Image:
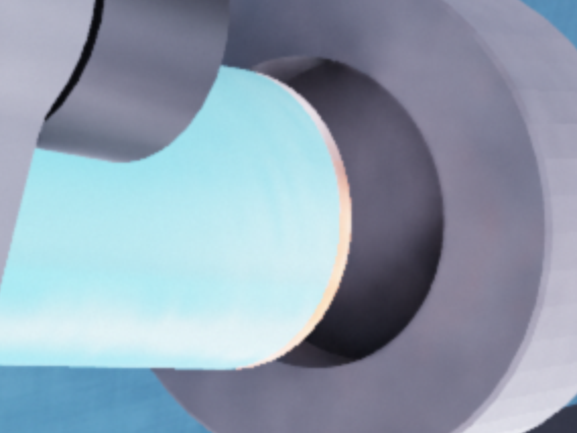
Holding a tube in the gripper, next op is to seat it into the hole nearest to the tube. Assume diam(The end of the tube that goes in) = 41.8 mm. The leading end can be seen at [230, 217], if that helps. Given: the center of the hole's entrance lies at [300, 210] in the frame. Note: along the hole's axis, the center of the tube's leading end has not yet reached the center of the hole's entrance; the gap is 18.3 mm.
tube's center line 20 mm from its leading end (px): [134, 207]
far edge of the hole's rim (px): [174, 215]
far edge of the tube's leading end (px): [121, 222]
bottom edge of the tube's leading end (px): [232, 368]
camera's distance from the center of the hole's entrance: 28.1 cm
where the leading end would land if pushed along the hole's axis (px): [300, 214]

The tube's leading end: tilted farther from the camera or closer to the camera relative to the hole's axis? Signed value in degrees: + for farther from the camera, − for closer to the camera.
-5

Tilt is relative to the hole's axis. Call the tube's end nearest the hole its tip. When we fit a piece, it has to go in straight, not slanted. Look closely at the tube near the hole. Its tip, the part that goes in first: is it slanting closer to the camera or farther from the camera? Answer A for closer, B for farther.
A

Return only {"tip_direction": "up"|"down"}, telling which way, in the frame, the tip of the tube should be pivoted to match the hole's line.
{"tip_direction": "up"}
